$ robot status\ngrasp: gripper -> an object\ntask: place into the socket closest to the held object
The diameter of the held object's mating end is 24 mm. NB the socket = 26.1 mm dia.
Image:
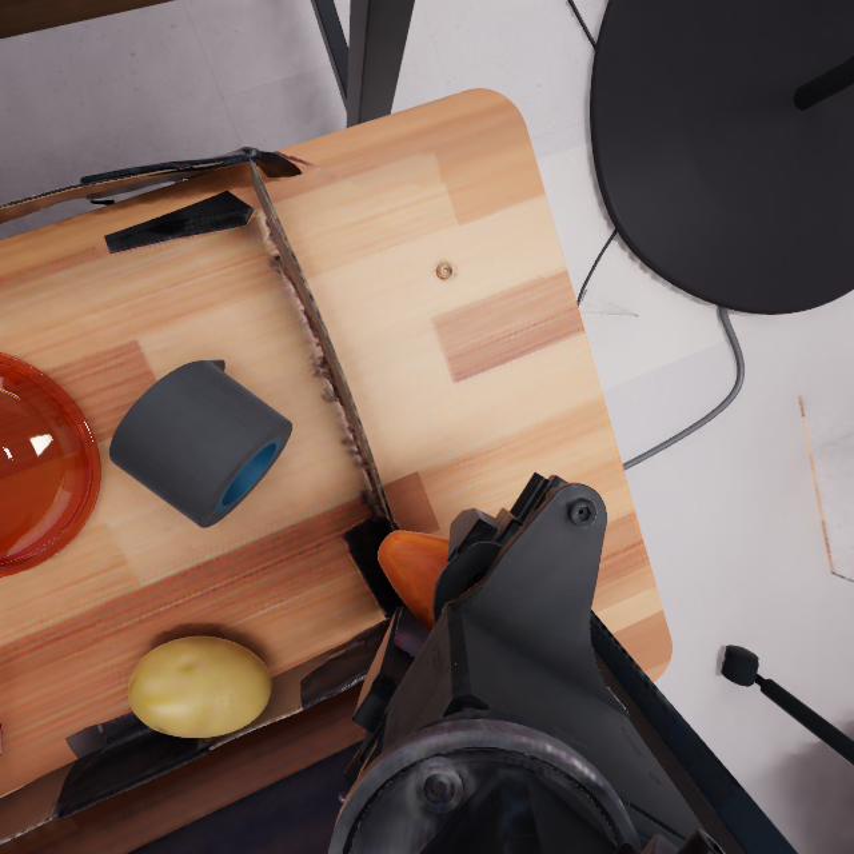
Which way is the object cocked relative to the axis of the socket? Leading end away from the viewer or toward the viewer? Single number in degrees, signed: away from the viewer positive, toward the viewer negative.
3
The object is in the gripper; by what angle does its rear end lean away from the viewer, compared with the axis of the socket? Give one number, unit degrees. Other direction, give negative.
-3
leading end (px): [382, 541]
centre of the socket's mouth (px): [250, 474]
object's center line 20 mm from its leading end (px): [430, 574]
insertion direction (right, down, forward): [-0.80, -0.60, -0.02]
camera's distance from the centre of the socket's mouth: 17.0 cm
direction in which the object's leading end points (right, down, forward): [-0.83, -0.55, 0.02]
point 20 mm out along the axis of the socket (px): [297, 509]
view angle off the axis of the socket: 78 deg
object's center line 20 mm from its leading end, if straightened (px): [429, 576]
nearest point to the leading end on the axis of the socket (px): [368, 561]
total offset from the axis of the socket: 8.1 mm
